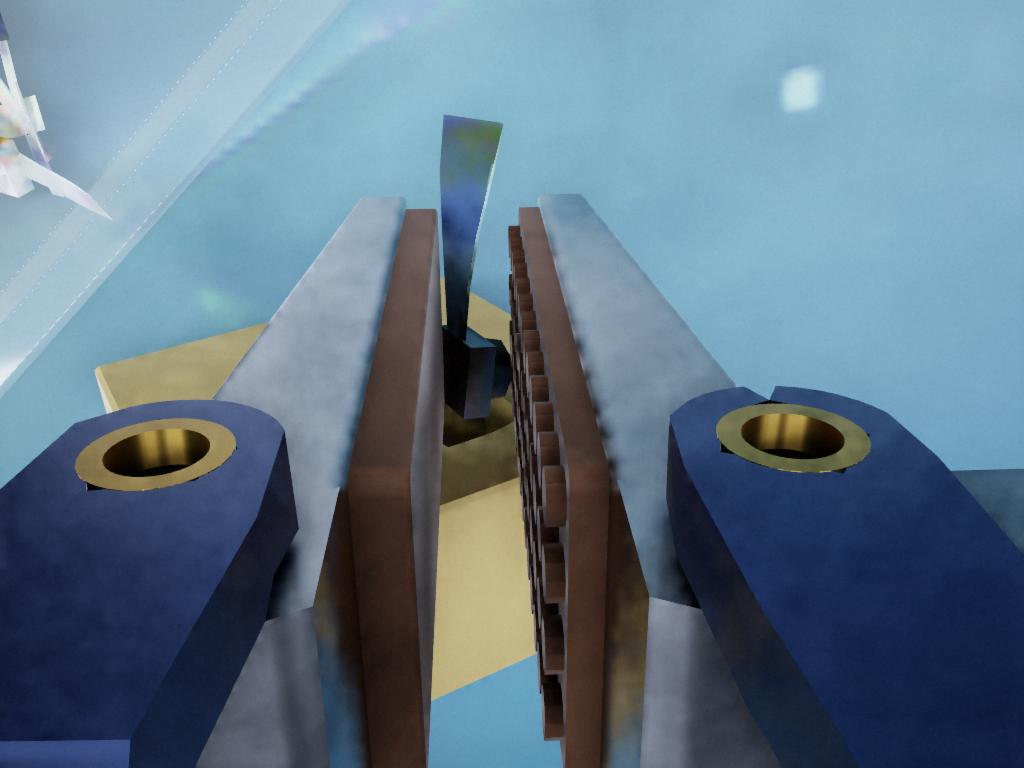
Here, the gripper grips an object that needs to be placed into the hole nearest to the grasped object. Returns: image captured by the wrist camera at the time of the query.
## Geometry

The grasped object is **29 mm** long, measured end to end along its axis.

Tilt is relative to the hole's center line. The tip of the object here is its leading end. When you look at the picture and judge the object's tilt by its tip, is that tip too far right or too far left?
The tip is too far left.
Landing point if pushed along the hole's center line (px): (476,442)
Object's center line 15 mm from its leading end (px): (483,262)

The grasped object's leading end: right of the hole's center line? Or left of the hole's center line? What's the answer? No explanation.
Right

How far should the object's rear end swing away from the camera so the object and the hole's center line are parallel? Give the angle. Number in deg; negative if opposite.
-3

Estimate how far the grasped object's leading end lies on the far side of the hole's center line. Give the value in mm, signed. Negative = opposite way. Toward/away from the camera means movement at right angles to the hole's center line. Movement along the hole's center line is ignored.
-7
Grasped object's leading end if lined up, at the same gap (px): (452,376)
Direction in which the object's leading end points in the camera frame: [-0.09, 0.93, 0.36]
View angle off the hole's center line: 64 degrees
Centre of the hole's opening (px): (457,413)
